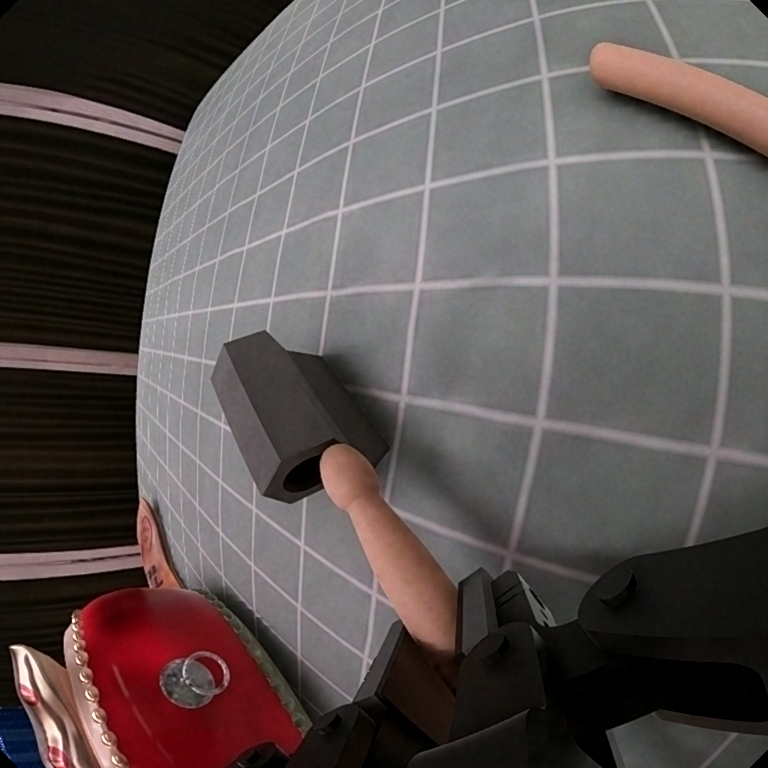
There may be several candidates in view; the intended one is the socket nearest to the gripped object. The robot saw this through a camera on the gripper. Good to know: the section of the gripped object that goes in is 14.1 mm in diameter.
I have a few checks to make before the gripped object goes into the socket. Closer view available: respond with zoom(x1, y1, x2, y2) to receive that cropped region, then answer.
zoom(280, 340, 540, 600)
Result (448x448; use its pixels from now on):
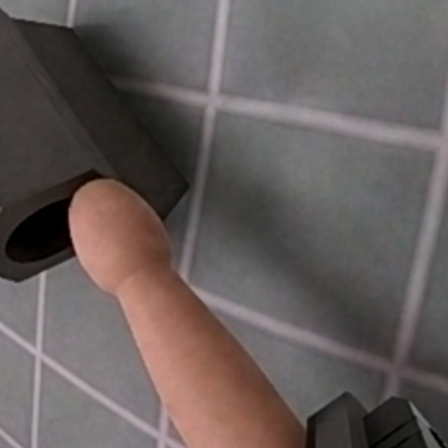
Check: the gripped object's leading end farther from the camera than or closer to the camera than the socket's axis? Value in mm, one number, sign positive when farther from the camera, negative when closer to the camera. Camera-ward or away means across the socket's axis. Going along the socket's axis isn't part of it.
-8.1
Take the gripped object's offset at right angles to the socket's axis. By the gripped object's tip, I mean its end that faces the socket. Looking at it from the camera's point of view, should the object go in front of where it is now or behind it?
behind
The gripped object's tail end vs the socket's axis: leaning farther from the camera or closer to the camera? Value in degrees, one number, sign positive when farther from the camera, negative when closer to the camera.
0
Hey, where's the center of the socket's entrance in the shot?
(52, 231)
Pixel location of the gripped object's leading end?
(89, 188)
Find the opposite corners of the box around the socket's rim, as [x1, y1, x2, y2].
[4, 196, 97, 263]
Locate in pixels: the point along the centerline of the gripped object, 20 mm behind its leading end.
(150, 290)
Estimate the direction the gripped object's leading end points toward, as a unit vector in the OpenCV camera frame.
[-0.51, -0.68, 0.53]
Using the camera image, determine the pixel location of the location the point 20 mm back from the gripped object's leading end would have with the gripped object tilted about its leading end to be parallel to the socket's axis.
(156, 286)
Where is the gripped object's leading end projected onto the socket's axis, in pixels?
(55, 236)
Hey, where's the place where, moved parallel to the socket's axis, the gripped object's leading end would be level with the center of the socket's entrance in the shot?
(86, 183)
